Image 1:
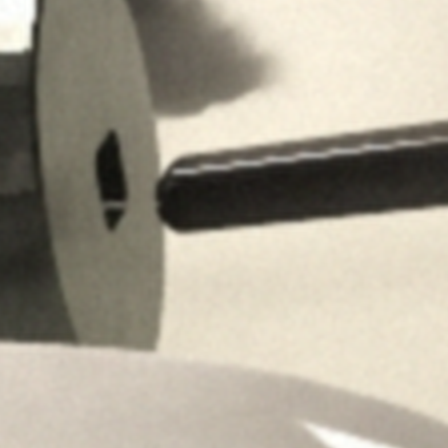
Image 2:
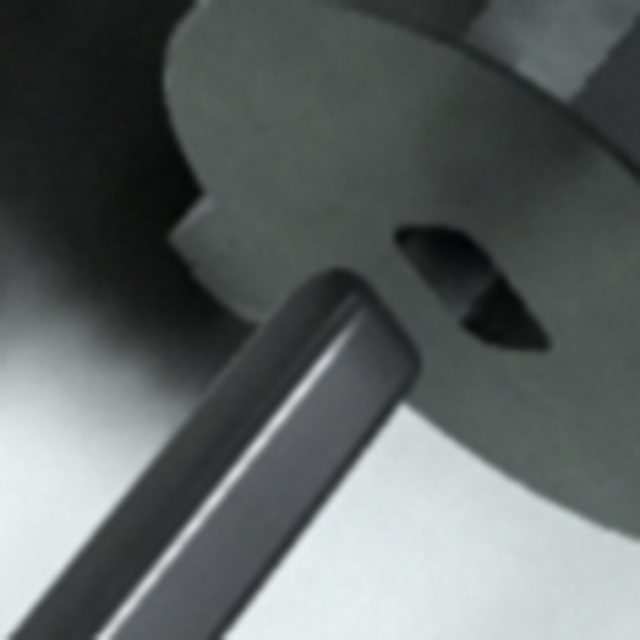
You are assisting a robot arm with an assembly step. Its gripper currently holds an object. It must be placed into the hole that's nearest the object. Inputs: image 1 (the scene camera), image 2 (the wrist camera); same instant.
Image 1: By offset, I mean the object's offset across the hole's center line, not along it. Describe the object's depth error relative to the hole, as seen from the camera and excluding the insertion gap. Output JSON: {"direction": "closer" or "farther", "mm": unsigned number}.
{"direction": "closer", "mm": 3.4}
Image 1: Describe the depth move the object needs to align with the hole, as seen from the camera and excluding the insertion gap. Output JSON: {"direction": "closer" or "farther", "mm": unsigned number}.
{"direction": "farther", "mm": 3.4}
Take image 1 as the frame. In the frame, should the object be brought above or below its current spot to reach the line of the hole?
Above
